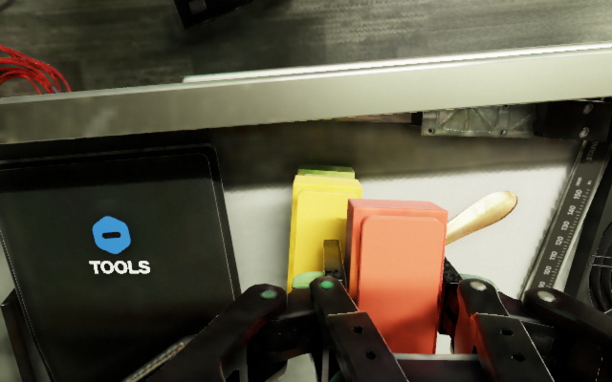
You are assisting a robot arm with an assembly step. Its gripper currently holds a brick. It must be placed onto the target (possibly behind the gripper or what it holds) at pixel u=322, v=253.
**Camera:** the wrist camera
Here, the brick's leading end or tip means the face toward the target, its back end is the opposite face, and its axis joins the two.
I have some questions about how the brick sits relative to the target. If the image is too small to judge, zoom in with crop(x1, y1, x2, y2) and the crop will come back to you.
crop(230, 102, 510, 382)
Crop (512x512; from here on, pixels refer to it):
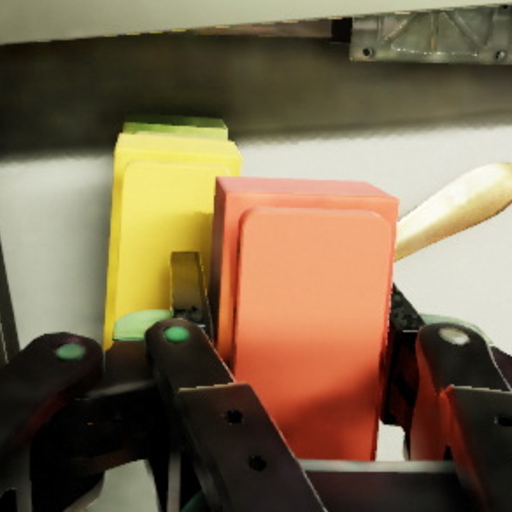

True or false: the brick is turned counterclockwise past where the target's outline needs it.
True

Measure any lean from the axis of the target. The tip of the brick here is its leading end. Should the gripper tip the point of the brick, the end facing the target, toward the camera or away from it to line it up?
Toward the camera

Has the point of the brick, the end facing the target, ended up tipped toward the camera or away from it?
Away from it

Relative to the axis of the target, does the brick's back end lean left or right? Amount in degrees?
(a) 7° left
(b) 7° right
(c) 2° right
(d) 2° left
c

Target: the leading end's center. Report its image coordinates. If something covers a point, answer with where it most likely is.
(281, 322)

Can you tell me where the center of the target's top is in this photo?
(169, 277)

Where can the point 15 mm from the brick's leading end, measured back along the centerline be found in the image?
(295, 351)

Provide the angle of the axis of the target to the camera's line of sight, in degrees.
23

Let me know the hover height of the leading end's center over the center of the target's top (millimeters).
25.5

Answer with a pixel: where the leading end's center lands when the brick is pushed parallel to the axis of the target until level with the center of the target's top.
(264, 277)
